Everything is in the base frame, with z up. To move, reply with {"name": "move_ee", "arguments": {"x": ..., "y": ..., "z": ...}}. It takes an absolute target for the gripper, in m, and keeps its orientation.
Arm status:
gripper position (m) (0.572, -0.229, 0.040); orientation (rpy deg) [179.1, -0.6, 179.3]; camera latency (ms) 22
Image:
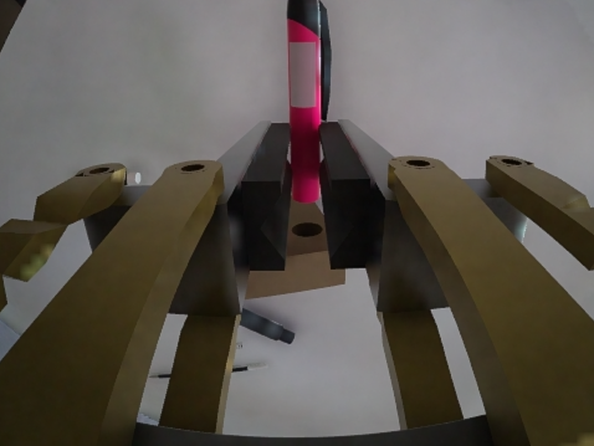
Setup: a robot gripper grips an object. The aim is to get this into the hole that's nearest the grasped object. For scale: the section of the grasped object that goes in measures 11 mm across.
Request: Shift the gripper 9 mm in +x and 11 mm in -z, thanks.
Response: {"name": "move_ee", "arguments": {"x": 0.581, "y": -0.229, "z": 0.029}}
